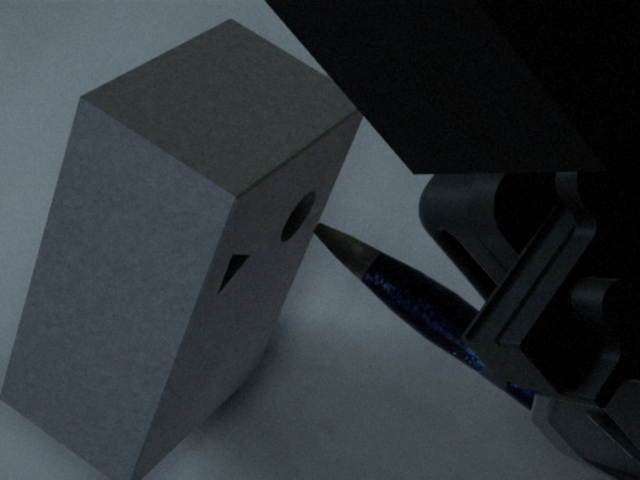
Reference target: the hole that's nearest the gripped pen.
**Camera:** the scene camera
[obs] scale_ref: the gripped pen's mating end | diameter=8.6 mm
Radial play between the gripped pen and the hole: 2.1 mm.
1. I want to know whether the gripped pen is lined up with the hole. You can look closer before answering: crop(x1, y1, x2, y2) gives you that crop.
crop(230, 150, 440, 360)
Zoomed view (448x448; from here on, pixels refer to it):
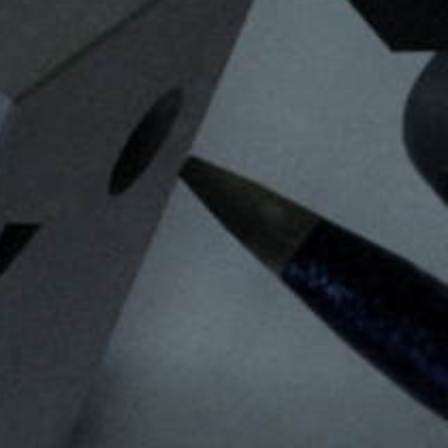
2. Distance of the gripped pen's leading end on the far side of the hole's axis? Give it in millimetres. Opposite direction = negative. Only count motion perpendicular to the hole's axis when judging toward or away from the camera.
0
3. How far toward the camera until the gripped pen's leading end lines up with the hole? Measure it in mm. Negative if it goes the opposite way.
0
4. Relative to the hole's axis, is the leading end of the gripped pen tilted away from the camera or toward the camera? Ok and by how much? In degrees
8° toward
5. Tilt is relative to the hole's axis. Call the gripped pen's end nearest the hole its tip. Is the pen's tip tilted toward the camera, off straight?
Yes.
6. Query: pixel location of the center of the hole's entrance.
[146, 141]
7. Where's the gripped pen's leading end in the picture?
[184, 164]
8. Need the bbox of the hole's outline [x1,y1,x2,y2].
[108, 86, 183, 196]
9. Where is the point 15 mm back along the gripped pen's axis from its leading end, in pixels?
[307, 252]
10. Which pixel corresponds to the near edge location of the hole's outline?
[132, 132]
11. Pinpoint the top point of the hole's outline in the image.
[181, 86]
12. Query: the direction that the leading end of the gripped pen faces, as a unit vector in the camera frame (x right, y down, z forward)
[-0.81, -0.58, 0.09]
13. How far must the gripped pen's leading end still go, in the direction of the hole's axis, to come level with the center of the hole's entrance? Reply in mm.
4 mm
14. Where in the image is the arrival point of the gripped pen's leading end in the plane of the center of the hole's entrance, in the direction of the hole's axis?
[147, 141]
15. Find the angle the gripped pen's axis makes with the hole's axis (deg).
8
